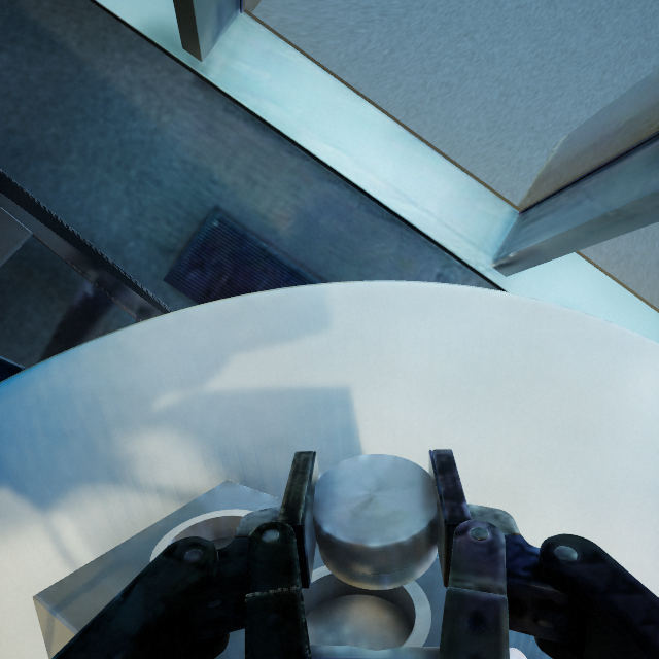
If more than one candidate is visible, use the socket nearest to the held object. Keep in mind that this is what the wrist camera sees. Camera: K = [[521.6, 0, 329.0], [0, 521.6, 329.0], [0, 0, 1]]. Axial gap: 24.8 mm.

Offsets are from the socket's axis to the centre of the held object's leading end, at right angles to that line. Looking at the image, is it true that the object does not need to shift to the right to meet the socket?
Yes

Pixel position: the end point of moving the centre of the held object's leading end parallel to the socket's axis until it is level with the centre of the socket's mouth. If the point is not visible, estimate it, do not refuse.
[383, 604]

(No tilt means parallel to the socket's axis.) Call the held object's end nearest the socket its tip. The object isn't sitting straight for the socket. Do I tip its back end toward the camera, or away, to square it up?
Away

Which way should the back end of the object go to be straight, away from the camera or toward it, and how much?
Away from the camera, 11 degrees.

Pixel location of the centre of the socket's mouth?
[351, 612]

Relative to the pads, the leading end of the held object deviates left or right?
Right

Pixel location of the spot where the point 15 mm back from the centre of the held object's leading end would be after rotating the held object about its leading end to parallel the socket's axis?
[374, 495]

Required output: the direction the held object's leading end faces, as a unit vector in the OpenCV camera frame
[0.11, 0.90, 0.41]

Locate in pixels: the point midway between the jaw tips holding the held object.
[373, 474]

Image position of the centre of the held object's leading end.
[378, 537]

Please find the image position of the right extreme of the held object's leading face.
[437, 531]
